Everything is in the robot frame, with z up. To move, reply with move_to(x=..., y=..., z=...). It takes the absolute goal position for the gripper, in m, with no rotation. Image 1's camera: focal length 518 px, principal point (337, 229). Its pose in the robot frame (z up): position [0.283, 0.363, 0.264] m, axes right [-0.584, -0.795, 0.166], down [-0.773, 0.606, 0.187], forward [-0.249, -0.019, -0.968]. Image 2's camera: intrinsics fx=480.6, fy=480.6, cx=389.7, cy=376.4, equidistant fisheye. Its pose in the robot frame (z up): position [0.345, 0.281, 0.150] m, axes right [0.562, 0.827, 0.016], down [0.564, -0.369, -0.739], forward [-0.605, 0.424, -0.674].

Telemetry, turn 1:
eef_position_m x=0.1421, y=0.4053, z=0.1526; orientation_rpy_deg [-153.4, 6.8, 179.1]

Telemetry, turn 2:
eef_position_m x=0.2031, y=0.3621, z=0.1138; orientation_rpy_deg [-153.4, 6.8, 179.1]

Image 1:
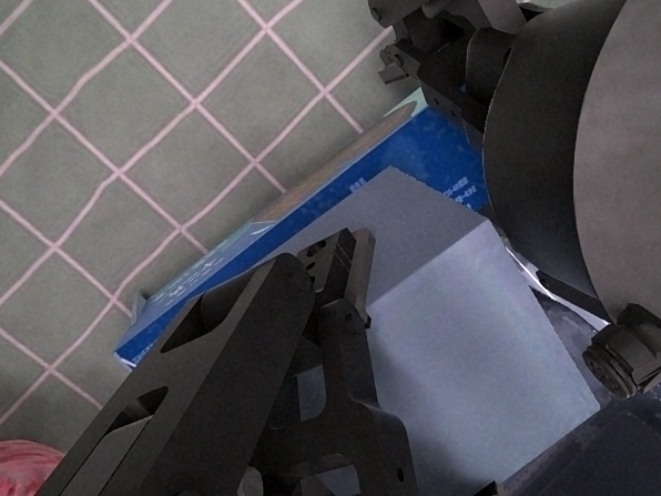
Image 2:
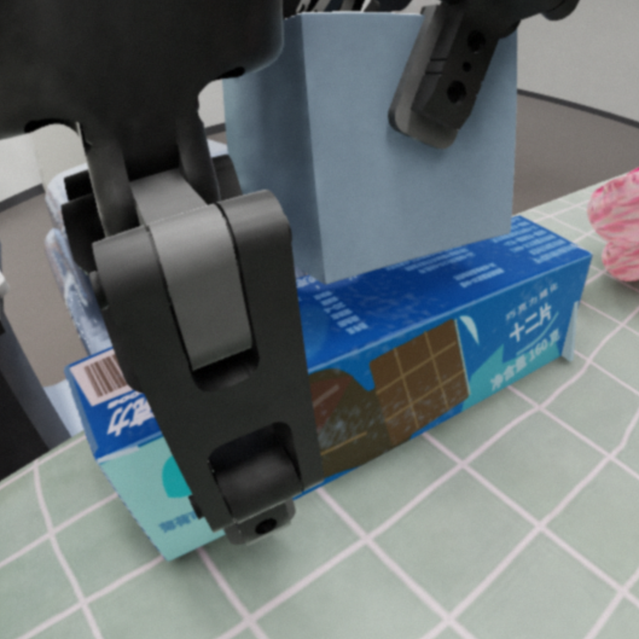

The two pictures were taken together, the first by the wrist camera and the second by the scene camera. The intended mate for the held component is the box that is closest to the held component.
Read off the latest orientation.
[-153.4, 6.8, 179.1]
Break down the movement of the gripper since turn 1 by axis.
x=0.0610, y=-0.0432, z=-0.0388
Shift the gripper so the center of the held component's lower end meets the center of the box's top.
move_to(x=0.2191, y=0.3525, z=0.0971)
